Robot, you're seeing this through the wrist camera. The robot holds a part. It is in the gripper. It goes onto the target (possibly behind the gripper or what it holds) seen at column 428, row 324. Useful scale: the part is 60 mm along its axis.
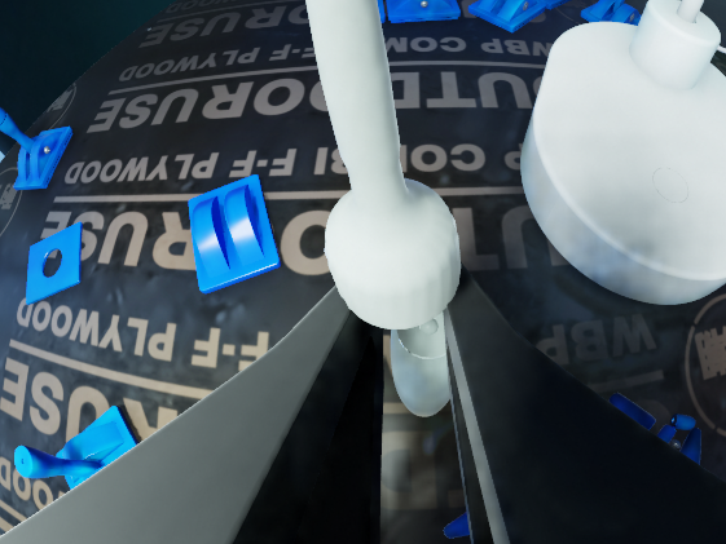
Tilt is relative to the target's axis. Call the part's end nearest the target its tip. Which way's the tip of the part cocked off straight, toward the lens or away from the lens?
Toward
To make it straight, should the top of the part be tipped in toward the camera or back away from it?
It should be tipped 5 degrees in toward the camera.
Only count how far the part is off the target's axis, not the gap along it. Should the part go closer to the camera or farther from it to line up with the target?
Closer
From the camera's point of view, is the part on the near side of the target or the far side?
The far side.
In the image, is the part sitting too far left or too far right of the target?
Left
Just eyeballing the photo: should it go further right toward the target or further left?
It should go further right.
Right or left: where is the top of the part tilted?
left
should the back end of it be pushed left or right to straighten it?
right
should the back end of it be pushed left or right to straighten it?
right
